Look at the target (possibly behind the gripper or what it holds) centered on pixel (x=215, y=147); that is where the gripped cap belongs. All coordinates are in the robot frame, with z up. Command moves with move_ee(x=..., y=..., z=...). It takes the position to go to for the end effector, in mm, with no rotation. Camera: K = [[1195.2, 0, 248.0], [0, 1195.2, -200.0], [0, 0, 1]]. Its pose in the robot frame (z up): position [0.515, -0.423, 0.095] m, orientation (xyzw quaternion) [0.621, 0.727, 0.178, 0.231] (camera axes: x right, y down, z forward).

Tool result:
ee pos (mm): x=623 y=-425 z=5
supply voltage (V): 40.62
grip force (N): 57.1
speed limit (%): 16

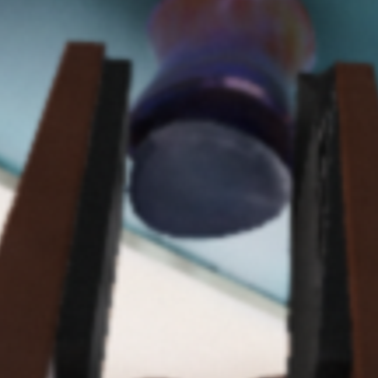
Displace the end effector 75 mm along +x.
move_ee(x=698, y=-425, z=5)

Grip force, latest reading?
57.1 N

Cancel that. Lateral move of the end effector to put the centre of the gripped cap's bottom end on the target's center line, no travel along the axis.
move_ee(x=623, y=-425, z=5)
